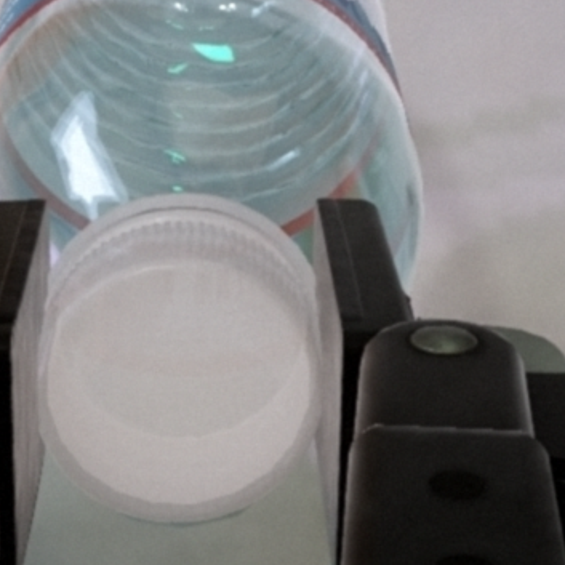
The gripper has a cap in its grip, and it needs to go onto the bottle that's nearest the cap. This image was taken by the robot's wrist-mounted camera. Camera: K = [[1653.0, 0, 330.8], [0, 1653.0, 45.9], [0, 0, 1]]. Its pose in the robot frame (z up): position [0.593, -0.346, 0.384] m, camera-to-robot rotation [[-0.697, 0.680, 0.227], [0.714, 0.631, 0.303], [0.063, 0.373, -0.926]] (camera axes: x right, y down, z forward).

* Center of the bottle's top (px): x=180, y=433
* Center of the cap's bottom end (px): x=182, y=327
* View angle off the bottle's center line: 35°
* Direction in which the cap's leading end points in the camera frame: [-0.07, -0.25, 0.97]
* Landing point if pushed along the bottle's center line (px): x=183, y=301

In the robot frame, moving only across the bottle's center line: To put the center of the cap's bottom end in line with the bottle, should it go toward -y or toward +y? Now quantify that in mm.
10.6 mm +y

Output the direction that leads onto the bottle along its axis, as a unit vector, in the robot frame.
[0.00, 0.00, -1.00]

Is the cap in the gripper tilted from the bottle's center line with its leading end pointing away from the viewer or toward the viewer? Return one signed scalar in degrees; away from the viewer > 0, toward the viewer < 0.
+7

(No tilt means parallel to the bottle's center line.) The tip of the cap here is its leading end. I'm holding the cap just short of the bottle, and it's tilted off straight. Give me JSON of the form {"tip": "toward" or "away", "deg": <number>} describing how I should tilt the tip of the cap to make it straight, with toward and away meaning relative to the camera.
{"tip": "toward", "deg": 7}

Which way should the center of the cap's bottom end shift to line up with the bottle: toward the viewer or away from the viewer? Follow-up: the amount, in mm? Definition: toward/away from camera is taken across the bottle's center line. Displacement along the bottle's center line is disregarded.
16.1 mm away

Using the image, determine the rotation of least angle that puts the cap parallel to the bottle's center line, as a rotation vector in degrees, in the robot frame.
[-5, 6, 0]

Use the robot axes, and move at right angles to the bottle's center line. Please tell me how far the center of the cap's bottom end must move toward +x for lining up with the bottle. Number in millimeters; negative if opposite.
+12.1
